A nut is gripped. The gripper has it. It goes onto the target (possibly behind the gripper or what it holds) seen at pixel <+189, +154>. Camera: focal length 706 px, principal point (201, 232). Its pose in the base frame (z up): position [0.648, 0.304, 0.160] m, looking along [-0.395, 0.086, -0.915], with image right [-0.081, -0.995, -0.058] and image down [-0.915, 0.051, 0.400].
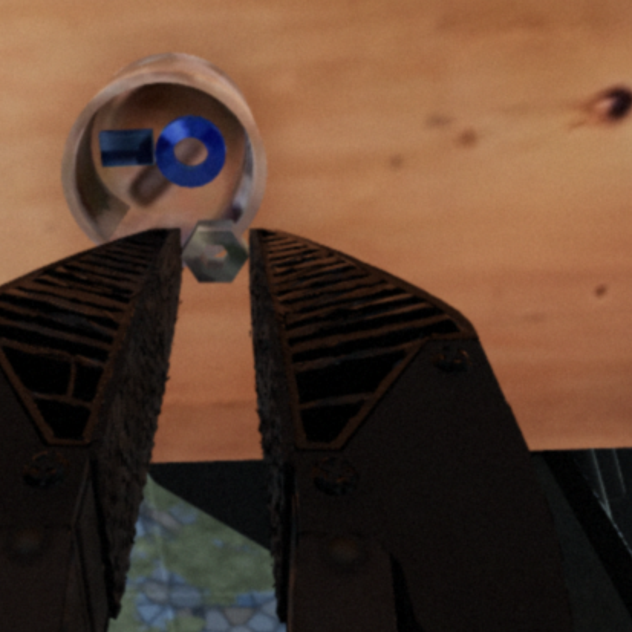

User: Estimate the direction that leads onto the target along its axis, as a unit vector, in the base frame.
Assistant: [0.00, 0.00, -1.00]
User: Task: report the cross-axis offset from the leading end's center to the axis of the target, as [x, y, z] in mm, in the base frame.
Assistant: [11.4, 6.0, 0.0]
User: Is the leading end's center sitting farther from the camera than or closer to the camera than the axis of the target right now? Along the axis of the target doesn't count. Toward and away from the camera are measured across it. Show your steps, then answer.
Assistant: Leading end at (215, 245), target at (189, 154)
Gap along the axis ≈ 24.9 mm
Pushed straight on, it lands at (220, 200)
Its miss has a component of 40.3 px farther from the camera
Scale that way ≈ 4.15 px/mm
Offset = 40.3 / 4.15 = 9.7 mm
Final answer: Farther
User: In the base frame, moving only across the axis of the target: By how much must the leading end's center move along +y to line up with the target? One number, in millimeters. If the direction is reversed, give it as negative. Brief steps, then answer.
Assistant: Move right ≈ -8.4 mm, along [-0.23, -0.97, 0.00]
Move farther from the camera ≈ -9.7 mm, along [-0.97, 0.23, 0.00]
y: -8.4 × -0.97 + -9.7 × 0.23 = 5.9 mm
Final answer: 5.9
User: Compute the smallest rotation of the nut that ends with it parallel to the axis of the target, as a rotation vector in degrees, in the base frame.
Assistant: [0, 3, 0]
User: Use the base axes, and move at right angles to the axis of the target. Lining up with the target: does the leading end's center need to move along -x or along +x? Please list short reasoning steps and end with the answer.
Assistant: Move right ≈ -8.4 mm, along [-0.23, -0.97, 0.00]
Move farther from the camera ≈ -9.7 mm, along [-0.97, 0.23, 0.00]
x: -8.4 × -0.23 + -9.7 × -0.97 = 11.3 mm
Final answer: +x
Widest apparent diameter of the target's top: 71 px
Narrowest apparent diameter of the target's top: 67 px
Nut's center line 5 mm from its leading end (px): (214, 257)
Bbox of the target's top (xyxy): [154, 120, 225, 187]
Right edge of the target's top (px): (225, 160)
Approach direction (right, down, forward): [0.06, -0.40, 0.91]
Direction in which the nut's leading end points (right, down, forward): [0.05, -0.44, 0.90]
